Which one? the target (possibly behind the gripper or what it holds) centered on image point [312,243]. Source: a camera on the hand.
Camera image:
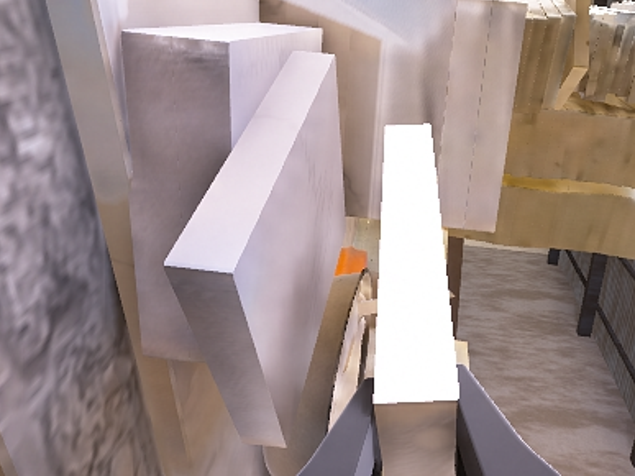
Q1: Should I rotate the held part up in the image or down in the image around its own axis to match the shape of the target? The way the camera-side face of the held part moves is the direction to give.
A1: Down
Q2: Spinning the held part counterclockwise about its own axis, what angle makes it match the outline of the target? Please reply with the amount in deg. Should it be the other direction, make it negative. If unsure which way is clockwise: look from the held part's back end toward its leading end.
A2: 6
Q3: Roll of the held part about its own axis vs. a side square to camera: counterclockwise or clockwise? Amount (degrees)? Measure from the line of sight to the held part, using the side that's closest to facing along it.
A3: Clockwise, 35°
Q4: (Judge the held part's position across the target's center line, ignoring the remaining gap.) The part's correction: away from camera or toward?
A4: Away from the camera.
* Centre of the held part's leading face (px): [392, 335]
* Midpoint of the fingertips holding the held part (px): [415, 394]
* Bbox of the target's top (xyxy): [233, 41, 346, 452]
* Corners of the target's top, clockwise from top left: [336, 41], [346, 229], [288, 452], [233, 275]
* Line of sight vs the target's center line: 78°
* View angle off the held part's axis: 87°
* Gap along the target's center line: 32 mm
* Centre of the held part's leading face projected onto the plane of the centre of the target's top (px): [292, 322]
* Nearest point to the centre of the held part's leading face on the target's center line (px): [403, 253]
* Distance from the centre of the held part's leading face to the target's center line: 28 mm
